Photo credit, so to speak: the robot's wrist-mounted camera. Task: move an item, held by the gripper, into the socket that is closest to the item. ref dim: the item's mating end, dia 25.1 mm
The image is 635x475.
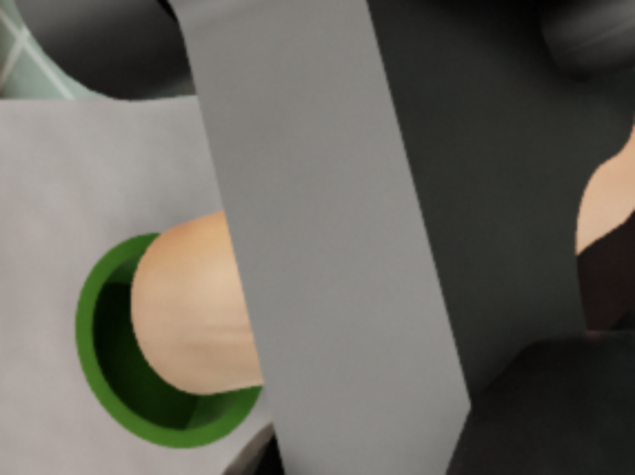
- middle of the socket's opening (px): (175, 336)
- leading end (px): (186, 310)
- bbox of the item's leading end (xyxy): [124, 231, 244, 392]
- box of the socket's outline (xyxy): [92, 249, 252, 429]
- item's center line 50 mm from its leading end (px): (452, 243)
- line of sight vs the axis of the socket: 35.9°
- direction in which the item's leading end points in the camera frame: [-0.80, 0.31, 0.51]
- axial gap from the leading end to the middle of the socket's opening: 4 mm
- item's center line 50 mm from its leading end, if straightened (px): (396, 180)
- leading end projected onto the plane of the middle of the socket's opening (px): (172, 319)
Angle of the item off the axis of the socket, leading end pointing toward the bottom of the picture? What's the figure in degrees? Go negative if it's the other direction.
-12.3
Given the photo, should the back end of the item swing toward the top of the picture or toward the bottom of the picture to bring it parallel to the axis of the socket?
up
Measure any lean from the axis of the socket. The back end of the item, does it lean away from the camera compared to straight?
Yes
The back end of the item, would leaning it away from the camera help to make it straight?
No
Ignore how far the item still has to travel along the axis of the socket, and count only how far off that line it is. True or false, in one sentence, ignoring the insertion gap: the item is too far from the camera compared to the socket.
True, it is too far from the camera.
